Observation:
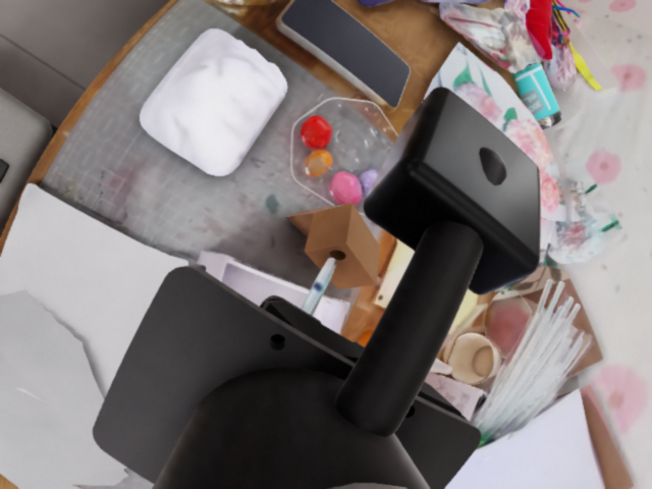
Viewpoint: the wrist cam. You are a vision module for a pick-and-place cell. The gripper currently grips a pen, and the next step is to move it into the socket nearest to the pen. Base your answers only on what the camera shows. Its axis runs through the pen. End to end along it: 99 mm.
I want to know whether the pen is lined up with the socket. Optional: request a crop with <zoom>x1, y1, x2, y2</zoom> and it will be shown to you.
<zoom>270, 220, 380, 330</zoom>
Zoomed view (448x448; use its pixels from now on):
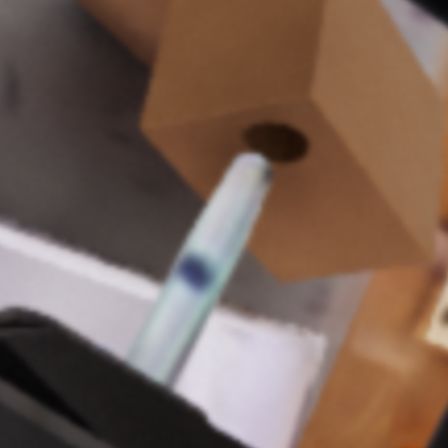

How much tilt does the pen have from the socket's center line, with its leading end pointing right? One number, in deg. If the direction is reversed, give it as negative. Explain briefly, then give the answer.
Leading end at (257, 161)
30 mm back along its center line: (184, 305)
If it were straight, that would be at (227, 323)
The difference has a component of 46.0 px left
At about 6.65 px/mm, that's 46.0 / 6.65 = 6.9 mm
Its rear end leans asin(6.9 / 30) = 13° that way, so its leading end points right
Answer: 13

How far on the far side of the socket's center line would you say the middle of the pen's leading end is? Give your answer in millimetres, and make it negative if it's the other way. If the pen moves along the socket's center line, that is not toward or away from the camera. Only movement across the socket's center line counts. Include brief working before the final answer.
Leading end at (257, 161), socket at (274, 143)
Gap along the axis ≈ 1.7 mm
Pushed straight in, it lands at (258, 153)
Its miss has a component of 12.6 px farther from the camera
Scale that way ≈ 3.54 px/mm
Offset = 12.6 / 3.54 = 3.6 mm
Answer: 3.6
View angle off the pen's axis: 54°
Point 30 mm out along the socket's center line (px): (246, 305)
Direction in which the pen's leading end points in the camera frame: [0.38, -0.69, 0.61]
